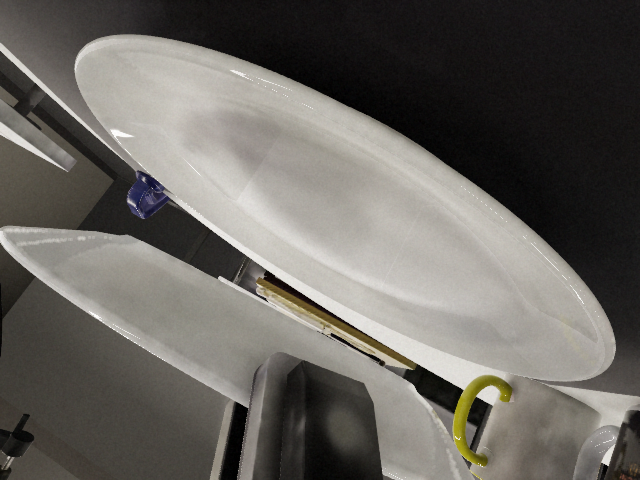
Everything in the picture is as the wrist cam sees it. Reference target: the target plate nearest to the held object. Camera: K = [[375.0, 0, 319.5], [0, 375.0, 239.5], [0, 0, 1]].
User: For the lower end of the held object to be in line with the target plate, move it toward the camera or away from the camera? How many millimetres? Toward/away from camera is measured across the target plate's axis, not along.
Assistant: Unclear from this view: probably between 10.0 mm away and 20.0 mm away. I'd look again from closer, or from another side.
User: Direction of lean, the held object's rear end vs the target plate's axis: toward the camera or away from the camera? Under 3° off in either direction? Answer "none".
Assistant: none
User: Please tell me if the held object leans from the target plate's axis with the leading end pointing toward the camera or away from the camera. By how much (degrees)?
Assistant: 1° toward
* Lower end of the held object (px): (271, 311)
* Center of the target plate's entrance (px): (309, 246)
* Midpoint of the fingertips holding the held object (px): (295, 385)
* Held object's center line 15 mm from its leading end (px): (254, 343)
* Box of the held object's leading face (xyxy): [123, 232, 417, 387]
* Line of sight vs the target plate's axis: 77°
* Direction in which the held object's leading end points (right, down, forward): [0.45, -0.86, 0.24]
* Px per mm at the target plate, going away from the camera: 0.4
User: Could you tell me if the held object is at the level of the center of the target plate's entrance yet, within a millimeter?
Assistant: No
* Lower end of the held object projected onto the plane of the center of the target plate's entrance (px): (312, 238)
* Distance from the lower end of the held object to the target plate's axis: 17.0 mm
